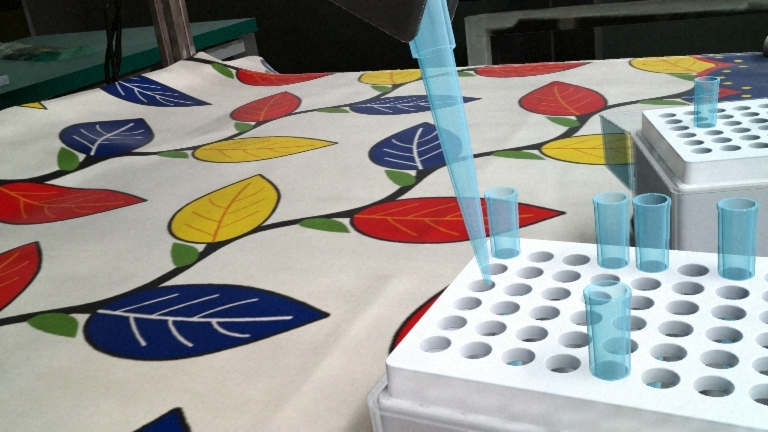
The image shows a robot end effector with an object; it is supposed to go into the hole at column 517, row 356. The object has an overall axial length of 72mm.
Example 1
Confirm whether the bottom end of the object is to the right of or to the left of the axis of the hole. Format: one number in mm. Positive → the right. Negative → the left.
-5.2
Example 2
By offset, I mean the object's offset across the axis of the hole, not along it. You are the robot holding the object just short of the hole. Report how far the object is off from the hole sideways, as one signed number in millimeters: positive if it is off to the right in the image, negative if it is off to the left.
-5.2 mm
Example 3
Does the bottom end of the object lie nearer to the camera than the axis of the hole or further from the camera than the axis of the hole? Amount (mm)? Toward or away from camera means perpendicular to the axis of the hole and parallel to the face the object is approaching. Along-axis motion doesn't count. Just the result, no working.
2.4 mm nearer
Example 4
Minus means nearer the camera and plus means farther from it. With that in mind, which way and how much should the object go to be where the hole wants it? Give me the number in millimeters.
+2.4 mm
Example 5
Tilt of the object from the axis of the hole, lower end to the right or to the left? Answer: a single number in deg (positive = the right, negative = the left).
7
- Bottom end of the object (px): [488, 283]
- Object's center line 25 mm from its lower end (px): [463, 178]
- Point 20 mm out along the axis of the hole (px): [511, 278]
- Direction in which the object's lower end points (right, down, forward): [0.25, 0.91, 0.34]
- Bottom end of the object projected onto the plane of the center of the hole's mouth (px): [495, 362]
